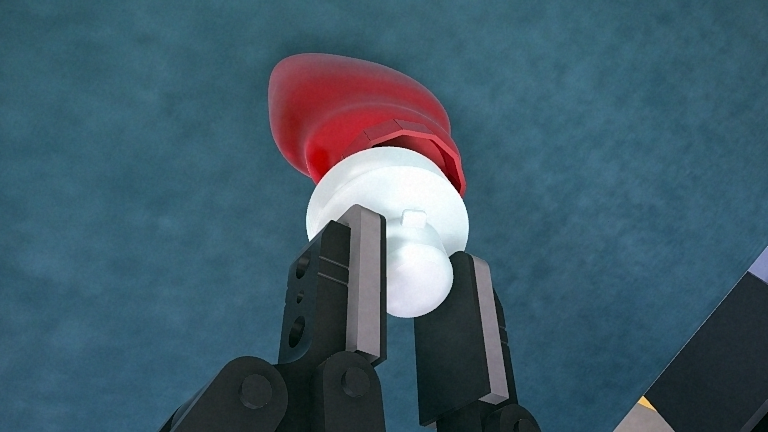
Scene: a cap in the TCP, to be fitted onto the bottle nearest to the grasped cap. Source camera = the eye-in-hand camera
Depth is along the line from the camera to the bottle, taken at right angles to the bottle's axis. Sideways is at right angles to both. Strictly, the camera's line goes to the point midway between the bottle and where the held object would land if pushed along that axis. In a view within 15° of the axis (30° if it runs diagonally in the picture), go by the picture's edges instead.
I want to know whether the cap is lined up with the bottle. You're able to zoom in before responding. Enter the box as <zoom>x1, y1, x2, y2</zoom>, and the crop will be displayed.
<zoom>200, 60, 540, 400</zoom>
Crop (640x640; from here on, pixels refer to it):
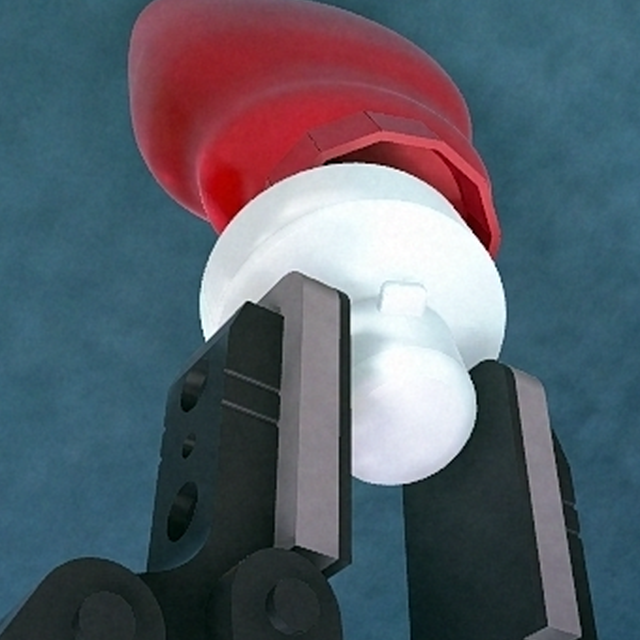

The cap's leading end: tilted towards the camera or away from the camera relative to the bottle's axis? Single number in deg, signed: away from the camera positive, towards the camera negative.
-7

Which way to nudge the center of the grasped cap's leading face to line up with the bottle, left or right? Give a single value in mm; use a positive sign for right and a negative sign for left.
+9

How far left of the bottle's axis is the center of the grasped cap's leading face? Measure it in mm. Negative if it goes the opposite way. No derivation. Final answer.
+9

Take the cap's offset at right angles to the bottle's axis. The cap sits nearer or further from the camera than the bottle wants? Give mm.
Further, 1 mm.

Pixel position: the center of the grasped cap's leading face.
(340, 293)

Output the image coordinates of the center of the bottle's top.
(385, 249)

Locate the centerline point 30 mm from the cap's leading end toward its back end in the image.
(393, 403)

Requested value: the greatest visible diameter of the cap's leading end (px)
282 px

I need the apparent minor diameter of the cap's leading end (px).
241 px

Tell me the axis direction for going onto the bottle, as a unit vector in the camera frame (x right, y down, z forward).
[-0.18, -0.37, 0.91]

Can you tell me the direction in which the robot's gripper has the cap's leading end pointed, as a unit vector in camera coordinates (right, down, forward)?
[-0.23, -0.46, 0.86]

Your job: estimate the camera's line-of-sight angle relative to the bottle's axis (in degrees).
24°

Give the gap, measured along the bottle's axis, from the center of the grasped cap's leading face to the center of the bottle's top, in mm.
4 mm

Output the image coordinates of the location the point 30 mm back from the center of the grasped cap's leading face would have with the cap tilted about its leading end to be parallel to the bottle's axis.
(383, 383)

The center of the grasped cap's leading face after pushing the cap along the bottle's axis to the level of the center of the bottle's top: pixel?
(335, 283)
